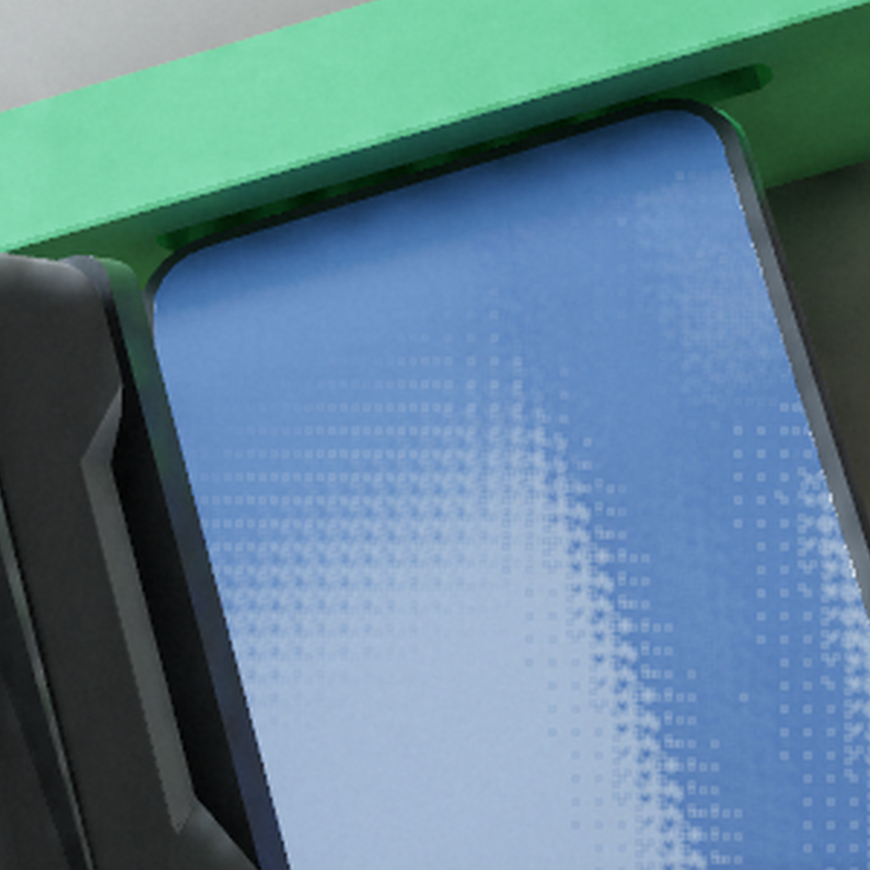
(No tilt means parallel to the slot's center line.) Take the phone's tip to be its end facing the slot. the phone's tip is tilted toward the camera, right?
no
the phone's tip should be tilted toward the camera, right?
yes
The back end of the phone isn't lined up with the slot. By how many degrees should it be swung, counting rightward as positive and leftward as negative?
+2°
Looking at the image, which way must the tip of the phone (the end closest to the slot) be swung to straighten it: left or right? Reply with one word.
left
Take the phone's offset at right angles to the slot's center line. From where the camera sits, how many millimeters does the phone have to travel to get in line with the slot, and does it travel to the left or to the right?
3.8 mm, to the right
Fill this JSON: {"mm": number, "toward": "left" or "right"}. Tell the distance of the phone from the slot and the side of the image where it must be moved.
{"mm": 3.8, "toward": "right"}
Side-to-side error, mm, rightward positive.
-3.8 mm
